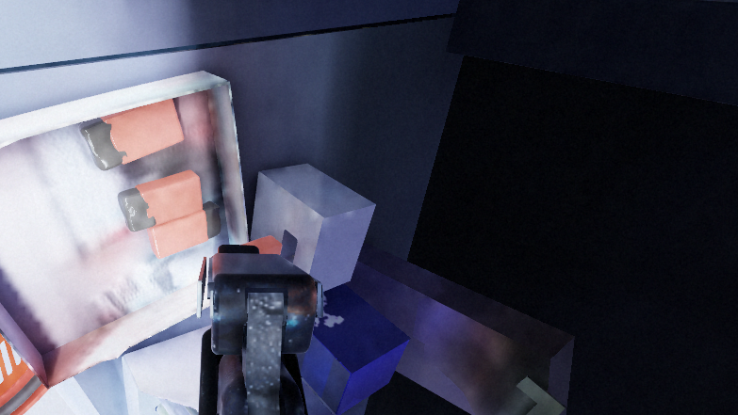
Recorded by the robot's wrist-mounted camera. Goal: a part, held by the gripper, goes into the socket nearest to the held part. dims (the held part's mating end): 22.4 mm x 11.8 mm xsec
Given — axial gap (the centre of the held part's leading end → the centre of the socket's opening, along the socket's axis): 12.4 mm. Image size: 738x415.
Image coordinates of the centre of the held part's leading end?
(274, 253)

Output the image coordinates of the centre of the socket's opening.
(287, 250)

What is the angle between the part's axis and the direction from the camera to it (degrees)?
54.5

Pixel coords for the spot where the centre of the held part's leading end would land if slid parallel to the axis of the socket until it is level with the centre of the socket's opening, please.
(290, 248)

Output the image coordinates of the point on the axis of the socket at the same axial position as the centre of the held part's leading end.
(271, 255)

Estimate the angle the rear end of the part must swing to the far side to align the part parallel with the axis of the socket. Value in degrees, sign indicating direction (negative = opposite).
2.8

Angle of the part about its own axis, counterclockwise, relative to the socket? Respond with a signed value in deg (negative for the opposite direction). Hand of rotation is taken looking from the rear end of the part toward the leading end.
-0.5

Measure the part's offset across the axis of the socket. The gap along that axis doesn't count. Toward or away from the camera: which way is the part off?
Toward the camera
